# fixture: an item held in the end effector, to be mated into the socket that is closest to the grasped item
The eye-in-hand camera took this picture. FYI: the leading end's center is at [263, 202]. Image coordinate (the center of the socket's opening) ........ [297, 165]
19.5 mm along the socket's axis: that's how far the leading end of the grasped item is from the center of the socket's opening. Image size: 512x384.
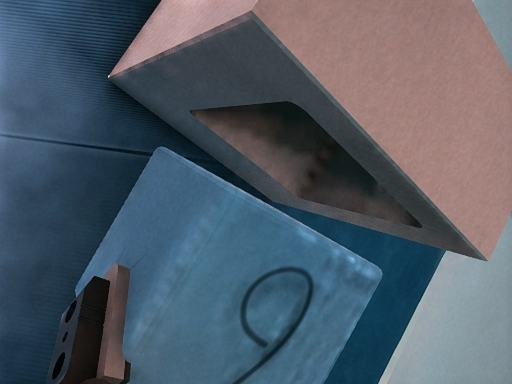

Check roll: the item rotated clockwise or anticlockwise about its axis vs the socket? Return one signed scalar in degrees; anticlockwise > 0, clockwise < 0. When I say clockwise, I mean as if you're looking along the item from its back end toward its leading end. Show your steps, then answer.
Across its leading end, its midline runs from [184, 158] to [325, 236]
Matched to the socket, that would run from [185, 159] to [325, 236]
So it's rolled about 1° anticlockwise
Answer: 1
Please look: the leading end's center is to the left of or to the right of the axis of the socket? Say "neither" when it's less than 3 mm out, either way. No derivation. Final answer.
Left
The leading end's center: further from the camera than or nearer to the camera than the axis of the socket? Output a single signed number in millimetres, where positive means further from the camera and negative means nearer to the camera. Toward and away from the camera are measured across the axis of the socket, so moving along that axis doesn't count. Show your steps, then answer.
Leading end at [263, 202], socket at [297, 165]
Gap along the axis ≈ 19.5 mm
Pushed straight in, it lands at [289, 158]
Its miss has a component of 2.2 px nearer to the camera
Scale that way ≈ 0.74 px/mm
Offset = 2.2 / 0.74 = 3.0 mm
Answer: -3.0
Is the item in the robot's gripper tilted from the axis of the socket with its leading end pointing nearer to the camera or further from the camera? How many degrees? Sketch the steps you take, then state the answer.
If it were straight, the item would be seen about 81° from end-on
It's seen about 90° from end-on
Its back end leans 90 - 81 = 9° further from the camera, so its leading end points nearer to the camera
Answer: 9° nearer
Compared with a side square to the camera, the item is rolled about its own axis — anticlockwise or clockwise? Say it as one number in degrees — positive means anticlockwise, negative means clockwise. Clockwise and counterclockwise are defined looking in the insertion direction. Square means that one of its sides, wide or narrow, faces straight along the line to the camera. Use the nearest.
-32
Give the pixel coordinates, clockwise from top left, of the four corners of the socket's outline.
[185, 110], [294, 100], [428, 230], [298, 198]
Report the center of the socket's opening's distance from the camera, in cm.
15.7 cm
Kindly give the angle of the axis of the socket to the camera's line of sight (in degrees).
74
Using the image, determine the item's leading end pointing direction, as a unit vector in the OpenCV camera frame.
[0.49, -0.87, 0.01]
